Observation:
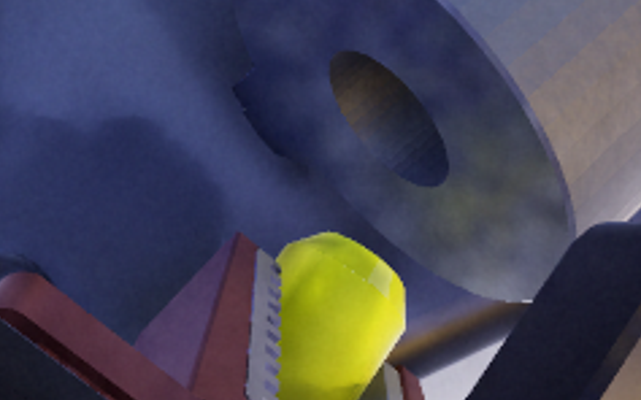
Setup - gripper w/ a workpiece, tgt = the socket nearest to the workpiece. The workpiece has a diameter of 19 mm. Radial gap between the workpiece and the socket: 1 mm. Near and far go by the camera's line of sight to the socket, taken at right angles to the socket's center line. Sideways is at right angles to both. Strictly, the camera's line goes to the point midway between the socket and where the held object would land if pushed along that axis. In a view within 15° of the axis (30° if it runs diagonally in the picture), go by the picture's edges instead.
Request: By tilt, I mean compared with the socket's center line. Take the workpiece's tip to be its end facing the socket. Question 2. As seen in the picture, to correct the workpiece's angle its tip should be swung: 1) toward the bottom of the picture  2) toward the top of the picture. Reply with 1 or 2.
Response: 1

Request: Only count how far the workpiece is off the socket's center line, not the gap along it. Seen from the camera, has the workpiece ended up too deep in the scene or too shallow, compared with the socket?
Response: Too deep

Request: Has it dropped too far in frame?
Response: Yes
